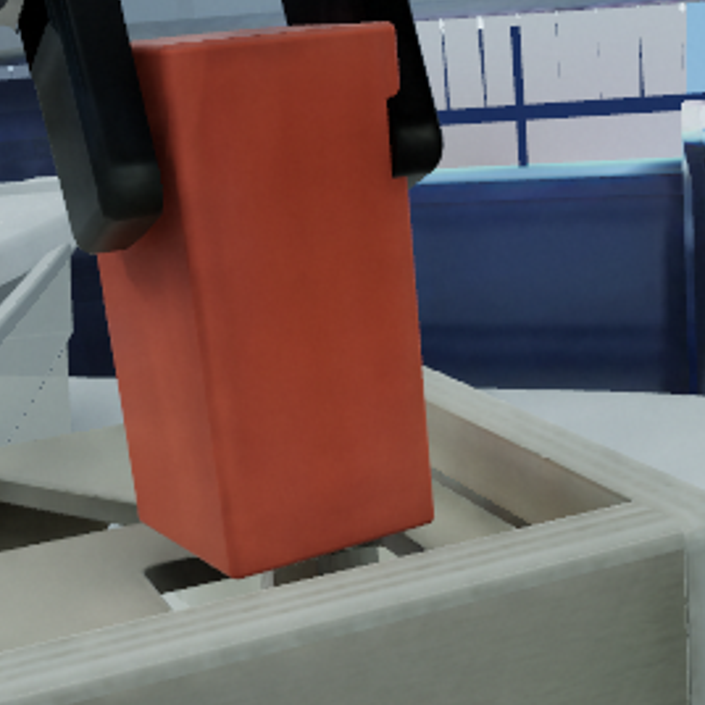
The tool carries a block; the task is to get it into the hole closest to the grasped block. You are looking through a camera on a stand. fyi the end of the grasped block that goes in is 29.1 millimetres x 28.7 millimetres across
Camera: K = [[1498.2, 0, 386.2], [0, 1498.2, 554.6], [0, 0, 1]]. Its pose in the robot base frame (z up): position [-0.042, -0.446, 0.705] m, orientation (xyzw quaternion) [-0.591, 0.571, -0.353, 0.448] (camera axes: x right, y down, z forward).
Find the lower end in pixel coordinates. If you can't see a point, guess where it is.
x=284, y=524

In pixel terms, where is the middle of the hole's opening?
x=303, y=579

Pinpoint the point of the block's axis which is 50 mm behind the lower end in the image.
x=238, y=125

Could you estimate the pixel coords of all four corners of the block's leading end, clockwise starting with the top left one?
x=137, y=523, x=324, y=474, x=438, y=524, x=234, y=584

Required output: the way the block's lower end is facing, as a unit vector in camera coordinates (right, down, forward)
[0.08, 0.93, 0.36]

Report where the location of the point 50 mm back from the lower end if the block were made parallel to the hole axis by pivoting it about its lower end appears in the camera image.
x=233, y=125

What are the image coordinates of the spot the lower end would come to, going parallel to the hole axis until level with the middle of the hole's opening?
x=289, y=570

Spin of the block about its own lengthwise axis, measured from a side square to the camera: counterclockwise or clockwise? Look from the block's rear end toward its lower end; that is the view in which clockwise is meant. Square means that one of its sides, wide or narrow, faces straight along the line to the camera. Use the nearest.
Counterclockwise

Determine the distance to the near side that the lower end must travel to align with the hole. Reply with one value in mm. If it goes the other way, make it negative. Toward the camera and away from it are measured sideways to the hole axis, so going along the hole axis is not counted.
3.8

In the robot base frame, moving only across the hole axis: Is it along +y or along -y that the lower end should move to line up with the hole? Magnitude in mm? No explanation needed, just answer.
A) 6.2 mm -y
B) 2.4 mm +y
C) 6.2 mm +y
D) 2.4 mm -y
D

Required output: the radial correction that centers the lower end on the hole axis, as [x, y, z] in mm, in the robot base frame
[-3.4, -2.4, 0.0]

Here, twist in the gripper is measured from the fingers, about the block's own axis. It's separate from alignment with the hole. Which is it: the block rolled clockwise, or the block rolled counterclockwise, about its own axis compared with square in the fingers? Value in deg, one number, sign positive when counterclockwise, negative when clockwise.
7

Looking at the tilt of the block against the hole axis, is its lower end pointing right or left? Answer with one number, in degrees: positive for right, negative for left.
-1

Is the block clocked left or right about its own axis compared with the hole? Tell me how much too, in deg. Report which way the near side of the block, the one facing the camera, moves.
Right, 9 degrees

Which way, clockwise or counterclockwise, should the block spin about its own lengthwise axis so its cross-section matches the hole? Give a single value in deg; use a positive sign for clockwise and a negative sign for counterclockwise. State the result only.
9

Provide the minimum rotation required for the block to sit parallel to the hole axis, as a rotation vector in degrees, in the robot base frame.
[-1, 0, 0]
